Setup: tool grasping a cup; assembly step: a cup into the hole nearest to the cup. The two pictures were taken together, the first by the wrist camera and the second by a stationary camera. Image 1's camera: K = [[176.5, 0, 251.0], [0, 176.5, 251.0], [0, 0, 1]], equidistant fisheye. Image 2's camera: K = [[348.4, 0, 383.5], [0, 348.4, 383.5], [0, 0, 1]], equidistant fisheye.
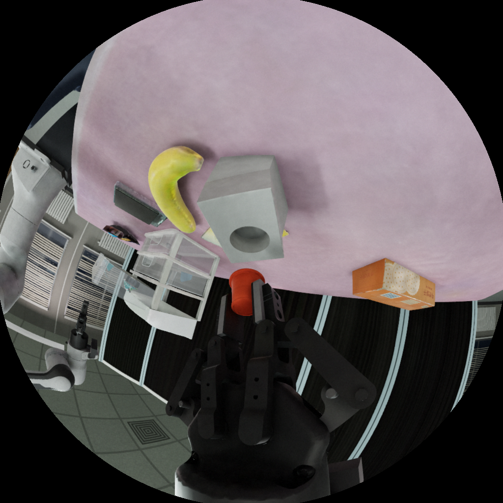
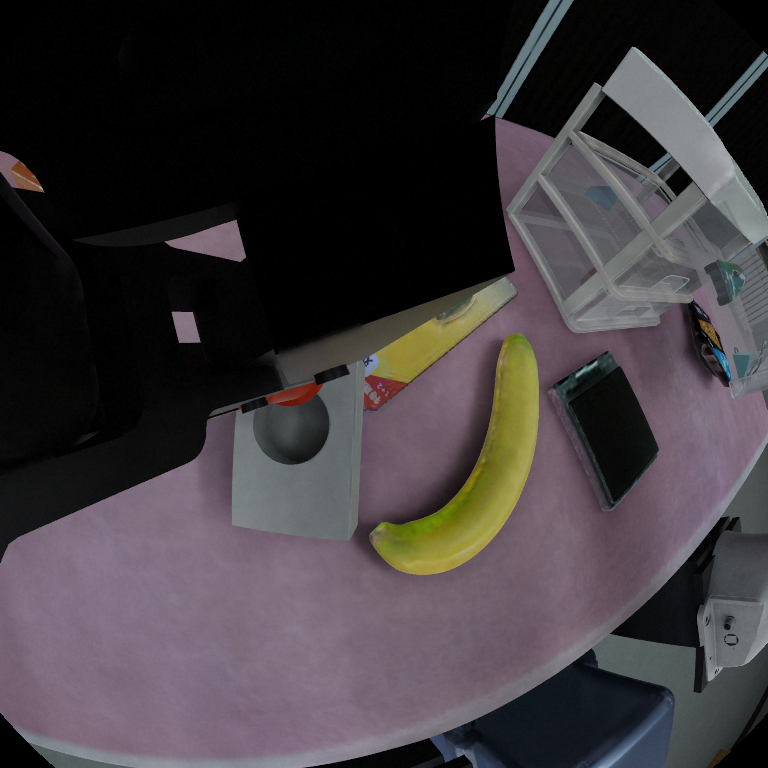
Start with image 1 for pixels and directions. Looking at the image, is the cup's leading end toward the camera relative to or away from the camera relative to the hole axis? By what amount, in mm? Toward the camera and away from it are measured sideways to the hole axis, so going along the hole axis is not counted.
Away, 22 mm
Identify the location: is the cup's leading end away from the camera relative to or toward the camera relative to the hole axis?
Away
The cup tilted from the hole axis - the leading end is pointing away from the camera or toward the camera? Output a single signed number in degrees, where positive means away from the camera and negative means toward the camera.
19
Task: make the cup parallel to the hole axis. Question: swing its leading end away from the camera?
No
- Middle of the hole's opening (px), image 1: (249,240)
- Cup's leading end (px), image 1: (247,281)
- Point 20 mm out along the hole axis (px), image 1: (248,260)
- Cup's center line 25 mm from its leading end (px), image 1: (245,304)
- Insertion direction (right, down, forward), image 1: [0.04, -0.79, 0.61]
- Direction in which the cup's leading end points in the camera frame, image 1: [0.02, -0.56, 0.83]
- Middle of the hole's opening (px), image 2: (289,423)
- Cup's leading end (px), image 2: (286,361)
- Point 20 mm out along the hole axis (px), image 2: (273,421)
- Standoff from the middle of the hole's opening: 28 mm
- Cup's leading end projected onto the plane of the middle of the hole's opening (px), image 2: (307,375)
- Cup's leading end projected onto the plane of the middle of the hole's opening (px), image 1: (248,255)
